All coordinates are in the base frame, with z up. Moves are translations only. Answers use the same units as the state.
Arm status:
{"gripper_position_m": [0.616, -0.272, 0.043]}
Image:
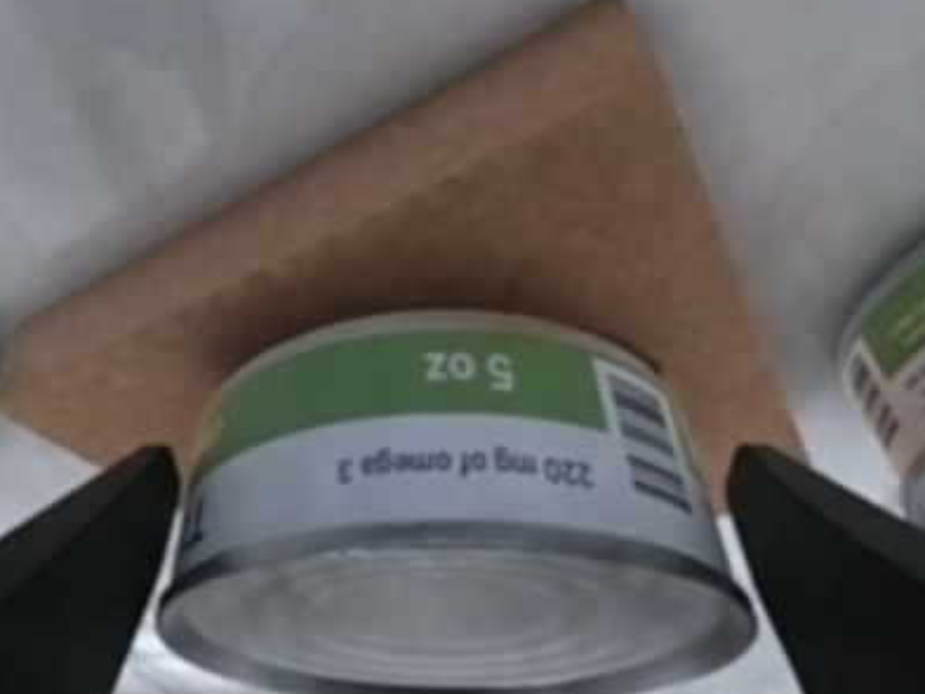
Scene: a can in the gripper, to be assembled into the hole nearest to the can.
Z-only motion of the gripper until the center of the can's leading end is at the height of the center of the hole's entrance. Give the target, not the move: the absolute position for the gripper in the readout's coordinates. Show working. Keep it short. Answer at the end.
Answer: Now at [0.616, -0.272, 0.043]
Move by [0.000, 0.000, -0.008]
x: 0.616 + 0.000 = 0.616
y: -0.272 + 0.000 = -0.272
z: 0.043 - 0.008 = 0.035
Final answer: [0.616, -0.272, 0.035]

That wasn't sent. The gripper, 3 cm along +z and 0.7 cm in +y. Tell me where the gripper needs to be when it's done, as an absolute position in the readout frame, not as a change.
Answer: [0.616, -0.265, 0.073]
